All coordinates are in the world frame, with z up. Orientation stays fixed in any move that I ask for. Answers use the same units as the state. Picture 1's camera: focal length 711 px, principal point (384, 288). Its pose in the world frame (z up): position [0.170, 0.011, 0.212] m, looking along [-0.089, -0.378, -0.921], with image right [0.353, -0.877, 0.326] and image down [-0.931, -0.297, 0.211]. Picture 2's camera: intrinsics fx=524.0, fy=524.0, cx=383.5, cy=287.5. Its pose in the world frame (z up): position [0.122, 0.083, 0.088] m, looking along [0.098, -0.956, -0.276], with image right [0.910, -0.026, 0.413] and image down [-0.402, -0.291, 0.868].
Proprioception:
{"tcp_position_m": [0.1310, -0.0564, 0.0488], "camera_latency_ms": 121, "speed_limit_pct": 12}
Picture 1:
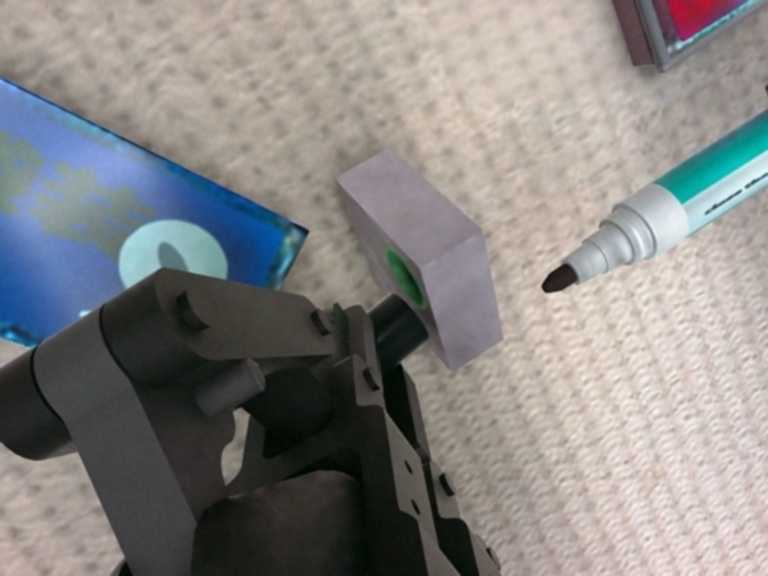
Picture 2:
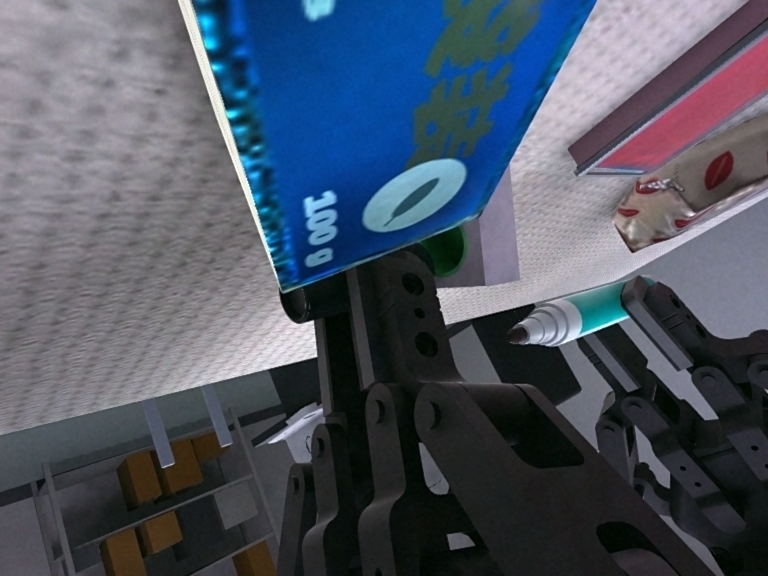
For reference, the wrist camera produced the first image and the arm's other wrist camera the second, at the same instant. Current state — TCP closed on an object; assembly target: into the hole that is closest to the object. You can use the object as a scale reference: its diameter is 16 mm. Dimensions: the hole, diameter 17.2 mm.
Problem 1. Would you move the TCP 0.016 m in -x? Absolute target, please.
[0.1150, -0.0564, 0.0488]
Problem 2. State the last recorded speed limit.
12%
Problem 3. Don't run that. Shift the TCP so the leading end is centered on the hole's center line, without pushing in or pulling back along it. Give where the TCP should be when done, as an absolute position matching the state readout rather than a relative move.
[0.1370, -0.0495, 0.0468]
